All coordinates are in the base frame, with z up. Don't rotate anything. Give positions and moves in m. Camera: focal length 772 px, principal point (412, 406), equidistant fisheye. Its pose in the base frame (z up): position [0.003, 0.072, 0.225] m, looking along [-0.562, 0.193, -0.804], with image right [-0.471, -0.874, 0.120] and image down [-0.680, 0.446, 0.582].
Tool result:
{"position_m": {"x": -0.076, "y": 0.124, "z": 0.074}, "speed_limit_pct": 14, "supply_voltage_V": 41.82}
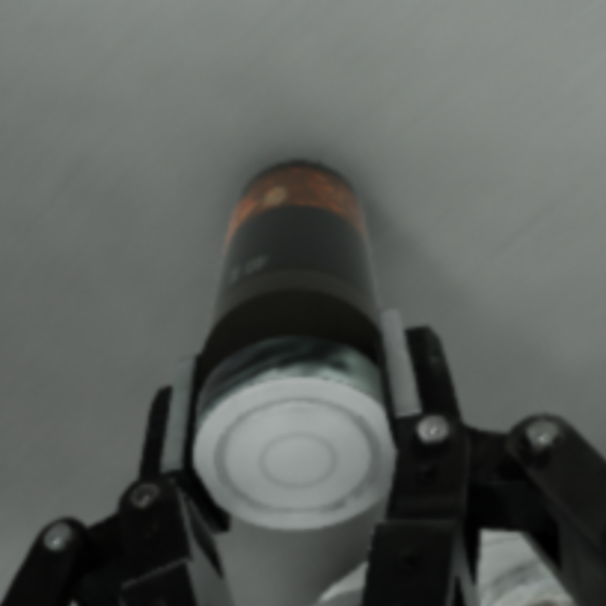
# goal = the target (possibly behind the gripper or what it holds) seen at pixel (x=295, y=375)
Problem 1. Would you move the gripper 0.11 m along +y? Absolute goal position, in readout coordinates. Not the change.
{"x": -0.076, "y": 0.234, "z": 0.074}
